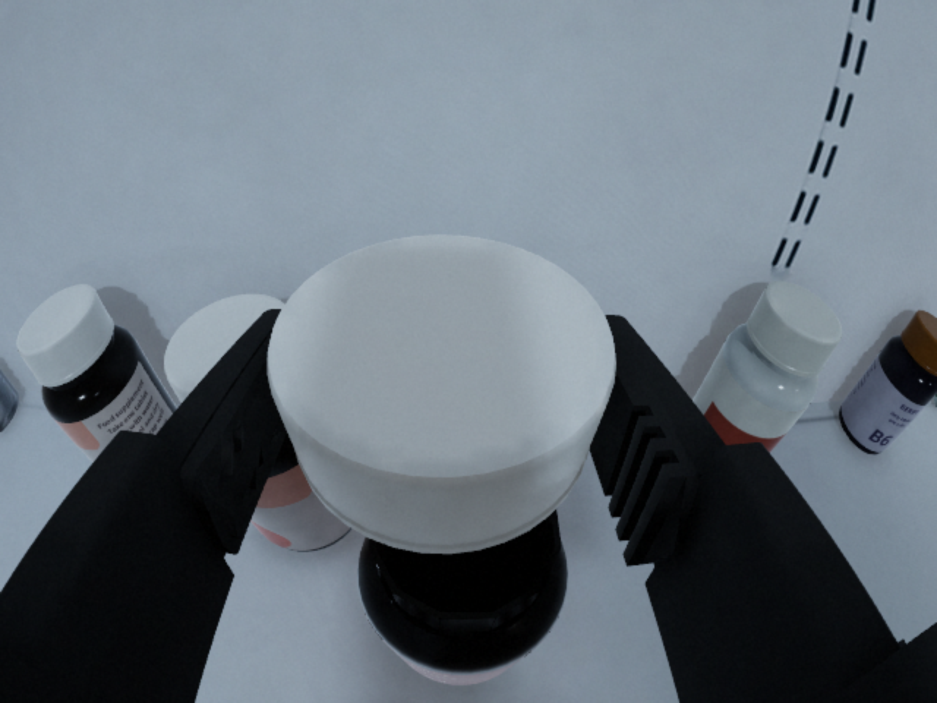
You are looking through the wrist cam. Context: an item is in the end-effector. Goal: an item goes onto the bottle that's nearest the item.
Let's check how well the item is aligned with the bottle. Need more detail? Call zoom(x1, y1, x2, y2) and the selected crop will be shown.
zoom(100, 160, 630, 690)
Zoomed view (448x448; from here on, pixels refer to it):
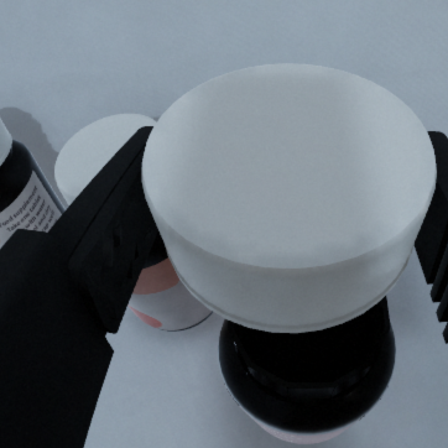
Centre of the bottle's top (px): [309, 310]
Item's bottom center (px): [289, 212]
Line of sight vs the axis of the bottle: 23°
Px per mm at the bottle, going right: 3.9
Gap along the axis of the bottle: 33 mm
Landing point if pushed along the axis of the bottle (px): [292, 289]
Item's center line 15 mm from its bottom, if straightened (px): [287, 155]

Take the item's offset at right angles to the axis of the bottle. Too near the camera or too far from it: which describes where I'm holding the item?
Too far from it.

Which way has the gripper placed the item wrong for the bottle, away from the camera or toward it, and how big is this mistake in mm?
Away from the camera, 6 mm.

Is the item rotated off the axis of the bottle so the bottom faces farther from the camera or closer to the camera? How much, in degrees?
0°

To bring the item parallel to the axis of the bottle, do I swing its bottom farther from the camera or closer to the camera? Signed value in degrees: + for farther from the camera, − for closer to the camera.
0

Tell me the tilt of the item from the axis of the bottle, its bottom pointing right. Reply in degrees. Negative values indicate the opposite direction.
-1

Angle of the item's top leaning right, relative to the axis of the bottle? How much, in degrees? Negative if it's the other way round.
1
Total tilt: 1°
